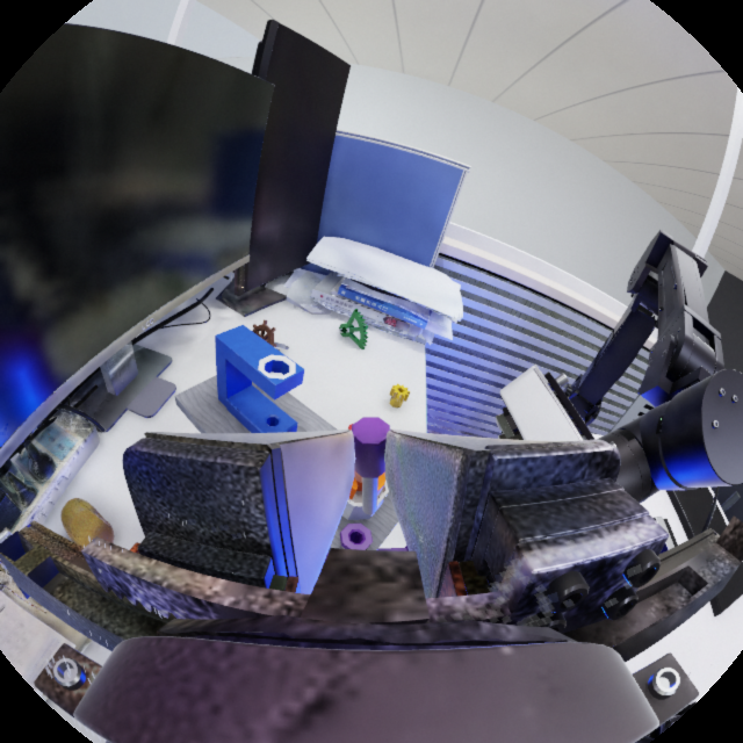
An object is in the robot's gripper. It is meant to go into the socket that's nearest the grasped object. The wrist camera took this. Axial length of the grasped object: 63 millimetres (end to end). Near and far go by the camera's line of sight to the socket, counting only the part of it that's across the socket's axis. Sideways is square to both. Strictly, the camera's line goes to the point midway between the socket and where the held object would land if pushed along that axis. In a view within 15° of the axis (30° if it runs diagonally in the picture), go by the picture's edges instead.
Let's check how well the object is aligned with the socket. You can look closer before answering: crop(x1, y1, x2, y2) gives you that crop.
crop(310, 470, 430, 590)
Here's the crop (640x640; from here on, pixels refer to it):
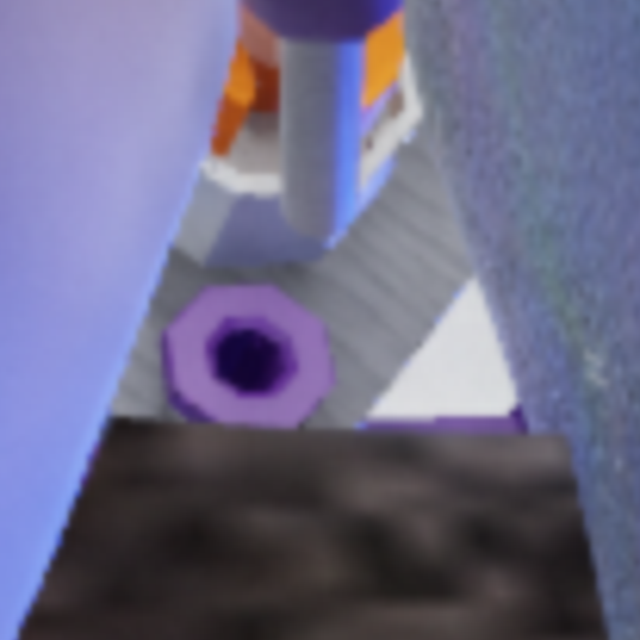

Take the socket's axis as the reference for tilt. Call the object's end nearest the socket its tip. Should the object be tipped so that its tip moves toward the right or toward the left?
Its tip should move toward the left.

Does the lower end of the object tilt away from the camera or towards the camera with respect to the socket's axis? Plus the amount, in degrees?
Away, 6.7 degrees

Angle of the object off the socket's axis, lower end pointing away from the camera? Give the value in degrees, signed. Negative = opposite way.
6.7

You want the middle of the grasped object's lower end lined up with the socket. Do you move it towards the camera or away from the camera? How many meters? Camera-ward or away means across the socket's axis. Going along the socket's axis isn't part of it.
Towards, 0.0014 m

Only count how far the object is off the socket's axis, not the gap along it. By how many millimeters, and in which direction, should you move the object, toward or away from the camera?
1.4 mm toward the camera
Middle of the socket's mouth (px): x=251, y=356
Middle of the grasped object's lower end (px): x=319, y=222
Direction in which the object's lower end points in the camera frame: [-0.01, 0.80, 0.61]
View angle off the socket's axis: 26.4 degrees
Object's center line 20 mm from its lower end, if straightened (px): x=378, y=117
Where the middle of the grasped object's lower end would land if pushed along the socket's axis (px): x=249, y=342
